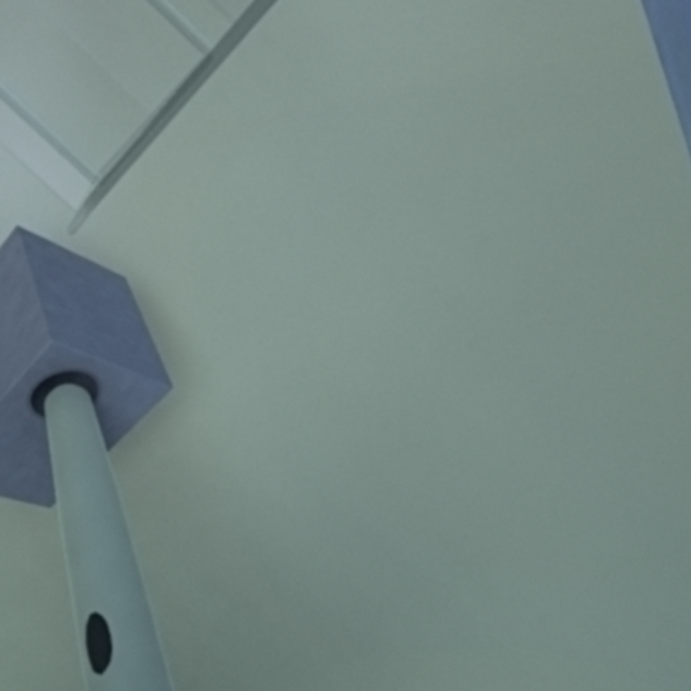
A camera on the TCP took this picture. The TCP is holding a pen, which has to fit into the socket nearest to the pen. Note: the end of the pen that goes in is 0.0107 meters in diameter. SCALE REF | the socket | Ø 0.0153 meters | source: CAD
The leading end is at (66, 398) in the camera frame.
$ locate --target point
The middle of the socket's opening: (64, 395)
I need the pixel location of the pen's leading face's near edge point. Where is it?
(61, 381)

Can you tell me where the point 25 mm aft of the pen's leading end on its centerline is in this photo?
(83, 476)

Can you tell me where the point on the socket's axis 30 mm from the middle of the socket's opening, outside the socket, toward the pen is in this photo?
(98, 509)

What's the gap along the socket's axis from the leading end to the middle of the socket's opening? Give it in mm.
3 mm

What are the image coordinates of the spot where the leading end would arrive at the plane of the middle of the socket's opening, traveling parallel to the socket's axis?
(63, 389)

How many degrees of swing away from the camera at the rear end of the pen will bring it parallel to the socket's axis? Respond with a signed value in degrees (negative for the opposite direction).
13

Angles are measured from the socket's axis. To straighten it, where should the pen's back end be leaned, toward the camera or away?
It should be leaned away from the camera.

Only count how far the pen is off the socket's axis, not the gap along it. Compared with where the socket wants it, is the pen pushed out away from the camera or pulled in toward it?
Pulled in

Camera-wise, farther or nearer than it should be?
Nearer

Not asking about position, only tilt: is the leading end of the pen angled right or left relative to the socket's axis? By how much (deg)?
3° right

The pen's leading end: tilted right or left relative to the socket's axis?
right
